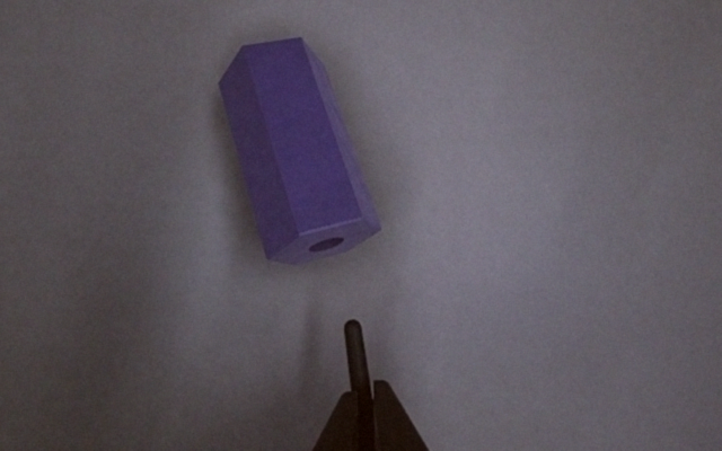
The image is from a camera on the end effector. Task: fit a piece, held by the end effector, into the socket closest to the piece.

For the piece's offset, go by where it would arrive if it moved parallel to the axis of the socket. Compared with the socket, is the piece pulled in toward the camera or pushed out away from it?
Pushed out
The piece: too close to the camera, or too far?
Too far
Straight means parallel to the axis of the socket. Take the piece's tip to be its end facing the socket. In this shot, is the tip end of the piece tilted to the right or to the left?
It's tilted to the right.
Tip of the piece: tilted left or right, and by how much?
Right by 9°
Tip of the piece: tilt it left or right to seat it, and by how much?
Left by 9°
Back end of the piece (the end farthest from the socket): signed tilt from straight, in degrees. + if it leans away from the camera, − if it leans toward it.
22°
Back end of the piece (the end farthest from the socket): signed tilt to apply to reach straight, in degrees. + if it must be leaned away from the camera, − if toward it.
-22°
